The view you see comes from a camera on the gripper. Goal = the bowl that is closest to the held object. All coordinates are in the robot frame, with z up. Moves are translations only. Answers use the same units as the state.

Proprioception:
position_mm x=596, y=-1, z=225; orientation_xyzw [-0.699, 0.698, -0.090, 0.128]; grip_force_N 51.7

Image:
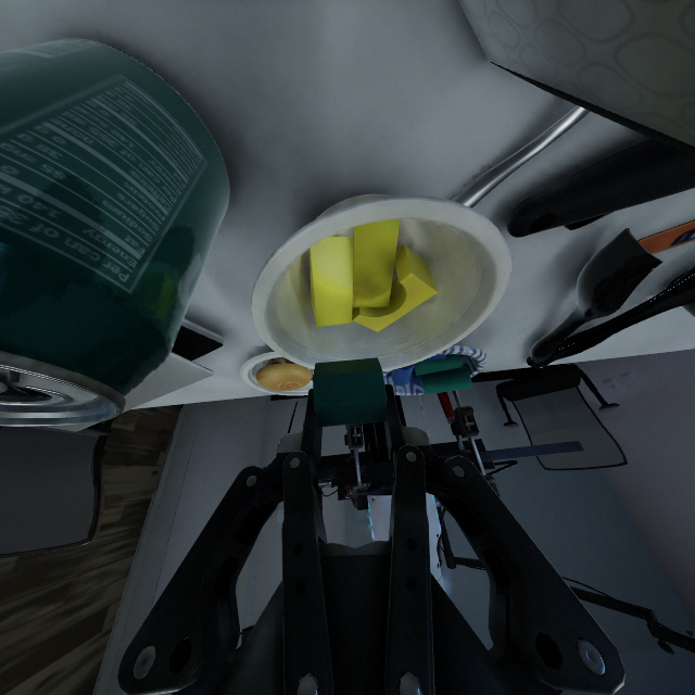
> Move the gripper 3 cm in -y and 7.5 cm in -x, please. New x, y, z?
x=521, y=-31, z=225
